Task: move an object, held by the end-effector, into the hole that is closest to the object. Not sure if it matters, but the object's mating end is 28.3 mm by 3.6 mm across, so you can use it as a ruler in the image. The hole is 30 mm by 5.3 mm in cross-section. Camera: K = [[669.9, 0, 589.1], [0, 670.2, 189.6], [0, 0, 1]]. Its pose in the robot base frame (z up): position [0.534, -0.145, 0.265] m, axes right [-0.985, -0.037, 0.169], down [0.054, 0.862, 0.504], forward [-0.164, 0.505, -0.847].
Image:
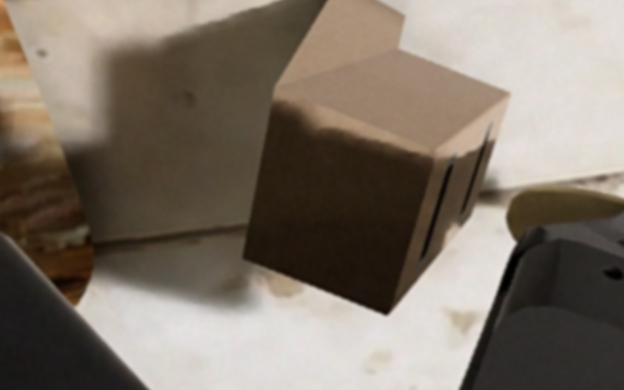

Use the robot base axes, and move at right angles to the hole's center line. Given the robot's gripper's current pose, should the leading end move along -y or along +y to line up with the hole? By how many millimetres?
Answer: +y, 10.0 mm
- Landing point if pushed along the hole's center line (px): [444, 181]
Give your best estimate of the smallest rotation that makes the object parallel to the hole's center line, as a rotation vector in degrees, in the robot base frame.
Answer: [-1, -3, 1]
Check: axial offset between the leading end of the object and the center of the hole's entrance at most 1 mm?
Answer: No
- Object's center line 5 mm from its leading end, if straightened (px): [526, 213]
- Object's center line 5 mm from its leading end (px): [526, 214]
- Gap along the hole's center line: 18.4 mm
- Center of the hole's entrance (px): [436, 213]
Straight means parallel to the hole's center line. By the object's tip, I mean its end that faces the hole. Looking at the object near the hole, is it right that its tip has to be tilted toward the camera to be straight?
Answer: Yes
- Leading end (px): [509, 206]
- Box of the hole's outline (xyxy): [418, 161, 454, 263]
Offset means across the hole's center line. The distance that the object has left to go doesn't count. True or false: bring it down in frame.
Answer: True
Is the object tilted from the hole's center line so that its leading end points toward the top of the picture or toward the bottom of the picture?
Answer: Up
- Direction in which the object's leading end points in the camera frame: [-0.91, -0.41, 0.05]
